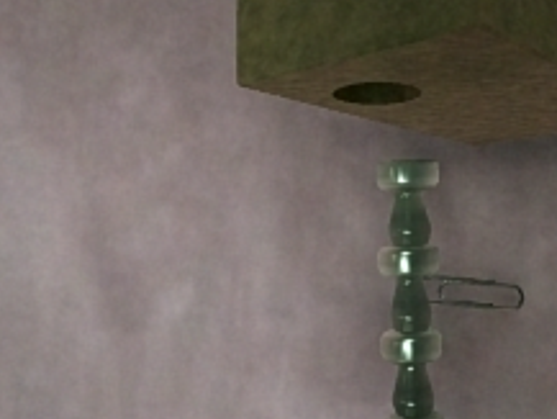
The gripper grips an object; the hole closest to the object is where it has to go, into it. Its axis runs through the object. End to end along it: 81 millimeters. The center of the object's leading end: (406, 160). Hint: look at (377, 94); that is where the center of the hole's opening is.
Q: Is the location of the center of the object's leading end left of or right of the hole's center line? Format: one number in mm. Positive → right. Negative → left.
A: 5
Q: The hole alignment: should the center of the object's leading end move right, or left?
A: Left
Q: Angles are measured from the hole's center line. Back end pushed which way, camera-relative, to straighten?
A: Toward the camera.
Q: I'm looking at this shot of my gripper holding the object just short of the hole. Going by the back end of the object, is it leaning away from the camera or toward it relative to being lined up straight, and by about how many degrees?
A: Away from the camera, 8°
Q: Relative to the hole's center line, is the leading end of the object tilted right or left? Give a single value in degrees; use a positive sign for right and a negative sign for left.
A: -2
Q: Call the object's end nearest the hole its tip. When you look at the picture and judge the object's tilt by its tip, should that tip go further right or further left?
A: The tip should go further right.
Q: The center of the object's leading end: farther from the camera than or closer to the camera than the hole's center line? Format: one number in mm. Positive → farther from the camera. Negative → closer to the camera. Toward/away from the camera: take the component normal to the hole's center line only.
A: -4
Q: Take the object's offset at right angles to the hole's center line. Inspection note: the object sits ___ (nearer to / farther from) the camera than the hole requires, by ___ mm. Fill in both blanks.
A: Nearer to, 4 mm
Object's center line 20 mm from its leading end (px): (411, 266)
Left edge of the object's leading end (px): (375, 161)
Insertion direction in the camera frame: [-0.02, -0.99, 0.11]
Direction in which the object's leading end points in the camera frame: [-0.04, -1.00, -0.04]
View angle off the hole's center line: 76°
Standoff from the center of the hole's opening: 14 mm
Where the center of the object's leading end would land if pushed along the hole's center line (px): (405, 88)
